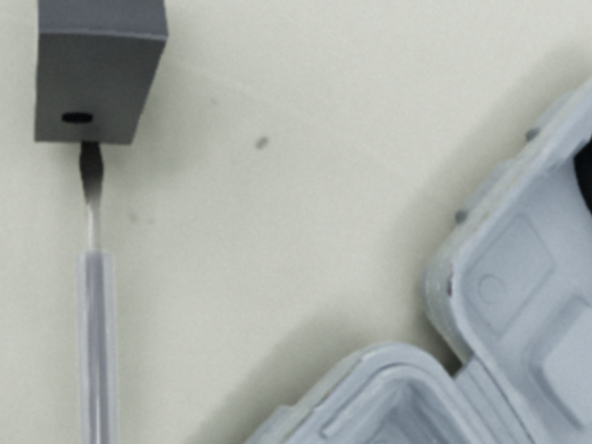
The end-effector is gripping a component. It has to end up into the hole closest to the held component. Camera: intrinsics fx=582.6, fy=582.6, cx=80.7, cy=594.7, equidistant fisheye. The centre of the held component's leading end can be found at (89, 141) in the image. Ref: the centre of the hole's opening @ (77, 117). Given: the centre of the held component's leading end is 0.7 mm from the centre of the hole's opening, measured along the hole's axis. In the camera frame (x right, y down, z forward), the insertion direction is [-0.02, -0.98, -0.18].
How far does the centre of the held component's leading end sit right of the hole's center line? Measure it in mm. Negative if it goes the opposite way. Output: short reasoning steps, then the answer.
Leading end at (89, 141), hole at (77, 117)
Gap along the axis ≈ 0.7 mm
Pushed straight in, it lands at (89, 138)
Its miss has a component of 11.8 px right
Scale that way ≈ 5.97 px/mm
Offset = 11.8 / 5.97 = 2.0 mm
Answer: 2.0
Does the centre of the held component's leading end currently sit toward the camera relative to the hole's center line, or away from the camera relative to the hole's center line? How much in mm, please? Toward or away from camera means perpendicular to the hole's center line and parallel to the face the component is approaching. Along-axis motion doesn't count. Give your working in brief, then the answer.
Leading end at (89, 141), hole at (77, 117)
Gap along the axis ≈ 0.7 mm
Pushed straight in, it lands at (89, 138)
Its miss has a component of 21.2 px away from the camera
Scale that way ≈ 3.09 px/mm
Offset = 21.2 / 3.09 = 6.9 mm
Answer: 6.9 mm away
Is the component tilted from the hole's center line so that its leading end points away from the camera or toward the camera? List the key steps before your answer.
If it were straight, the component would be seen about 56° from end-on
It's seen about 58° from end-on
Its tail end leans 58 - 56 = 2° away from the camera, so its leading end points toward the camera
Answer: toward
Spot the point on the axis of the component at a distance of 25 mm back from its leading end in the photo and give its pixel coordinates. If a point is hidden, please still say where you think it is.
(94, 265)
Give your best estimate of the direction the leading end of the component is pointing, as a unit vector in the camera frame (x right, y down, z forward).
[-0.03, -0.98, -0.21]
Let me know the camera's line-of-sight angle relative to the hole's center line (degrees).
54
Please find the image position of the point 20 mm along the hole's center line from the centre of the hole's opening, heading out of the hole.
(79, 216)
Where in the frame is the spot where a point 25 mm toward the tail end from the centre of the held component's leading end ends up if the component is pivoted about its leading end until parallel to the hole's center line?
(93, 264)
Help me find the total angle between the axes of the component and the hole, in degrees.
2
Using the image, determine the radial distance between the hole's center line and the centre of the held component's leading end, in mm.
7.1
